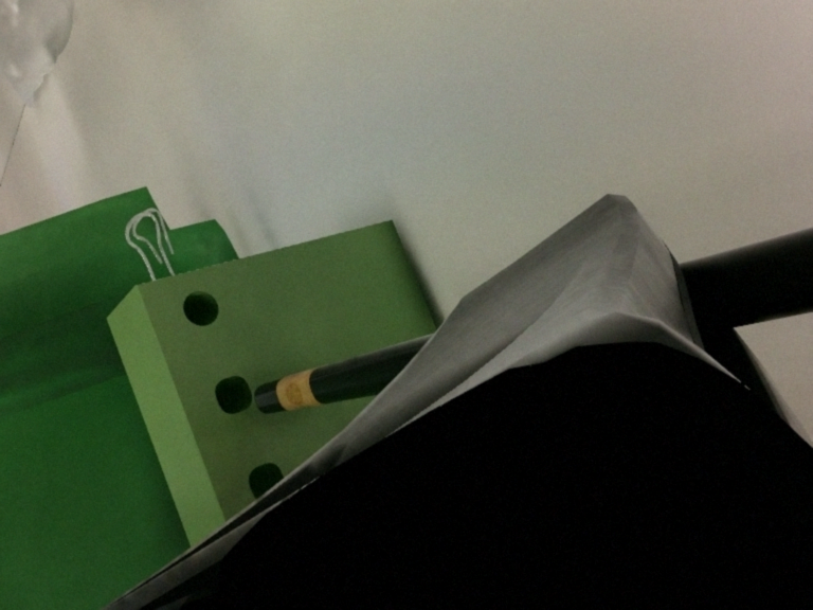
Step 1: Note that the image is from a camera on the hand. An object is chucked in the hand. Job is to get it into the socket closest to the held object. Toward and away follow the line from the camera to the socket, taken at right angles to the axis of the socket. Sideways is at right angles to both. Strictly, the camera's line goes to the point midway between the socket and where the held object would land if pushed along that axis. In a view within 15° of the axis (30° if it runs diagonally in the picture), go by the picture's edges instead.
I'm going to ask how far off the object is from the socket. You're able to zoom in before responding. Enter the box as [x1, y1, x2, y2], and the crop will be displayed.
[200, 310, 350, 460]
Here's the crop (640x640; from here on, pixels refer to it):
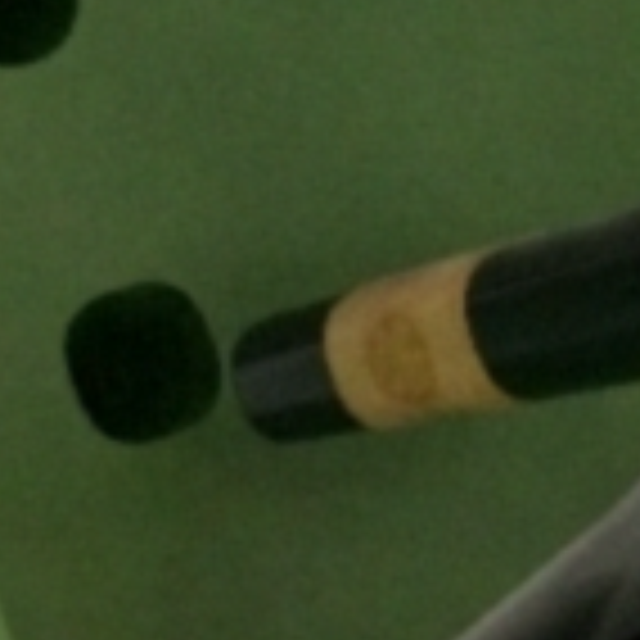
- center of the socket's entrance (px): (144,362)
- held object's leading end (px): (291,376)
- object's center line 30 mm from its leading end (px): (486,329)
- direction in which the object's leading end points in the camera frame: [-0.44, 0.17, 0.88]
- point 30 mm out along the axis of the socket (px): (368,241)
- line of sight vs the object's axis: 17°
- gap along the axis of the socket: 9 mm
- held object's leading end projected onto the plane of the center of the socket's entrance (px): (230,406)
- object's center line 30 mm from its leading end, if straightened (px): (545,254)
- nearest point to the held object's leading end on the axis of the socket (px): (202,330)

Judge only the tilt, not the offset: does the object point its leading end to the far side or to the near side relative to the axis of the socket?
far side

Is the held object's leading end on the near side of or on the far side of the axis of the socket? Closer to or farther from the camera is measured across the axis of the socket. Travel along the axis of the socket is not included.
far side

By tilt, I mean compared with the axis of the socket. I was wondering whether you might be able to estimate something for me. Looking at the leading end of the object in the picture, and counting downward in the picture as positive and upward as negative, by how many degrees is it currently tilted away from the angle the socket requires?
-3°

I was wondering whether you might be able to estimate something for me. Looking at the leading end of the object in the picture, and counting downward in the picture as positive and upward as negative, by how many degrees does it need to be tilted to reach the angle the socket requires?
+3°
